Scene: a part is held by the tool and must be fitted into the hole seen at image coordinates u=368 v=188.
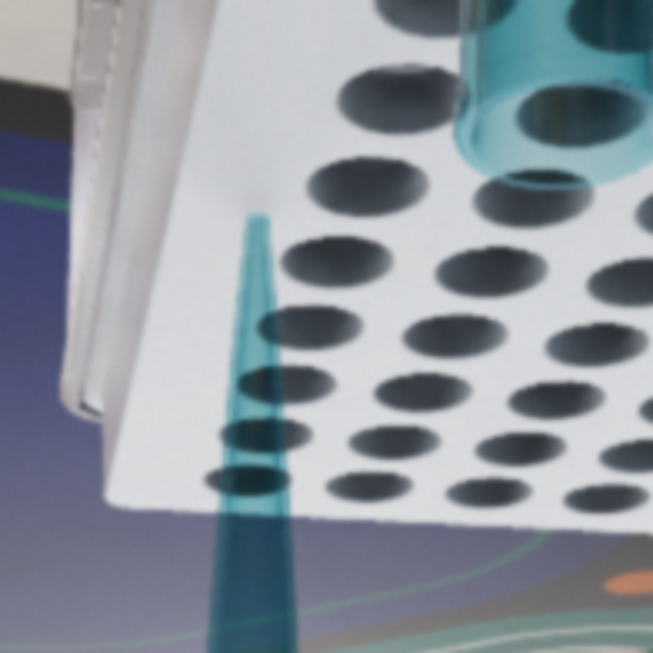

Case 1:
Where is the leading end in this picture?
(257, 218)
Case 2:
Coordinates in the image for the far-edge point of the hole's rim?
(366, 217)
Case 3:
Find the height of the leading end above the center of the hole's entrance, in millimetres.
0.2
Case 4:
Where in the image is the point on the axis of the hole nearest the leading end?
(368, 192)
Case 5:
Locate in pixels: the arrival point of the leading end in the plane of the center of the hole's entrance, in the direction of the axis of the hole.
(257, 214)
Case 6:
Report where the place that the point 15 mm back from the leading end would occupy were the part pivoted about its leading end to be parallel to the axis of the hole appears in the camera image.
(257, 444)
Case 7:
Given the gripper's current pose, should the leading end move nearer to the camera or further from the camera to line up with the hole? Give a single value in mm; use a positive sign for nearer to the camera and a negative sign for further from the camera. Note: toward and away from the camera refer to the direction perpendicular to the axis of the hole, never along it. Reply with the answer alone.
3.3
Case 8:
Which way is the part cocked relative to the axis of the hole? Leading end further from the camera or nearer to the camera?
nearer
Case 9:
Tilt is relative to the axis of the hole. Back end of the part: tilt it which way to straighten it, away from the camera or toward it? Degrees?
Toward the camera, 2.1°
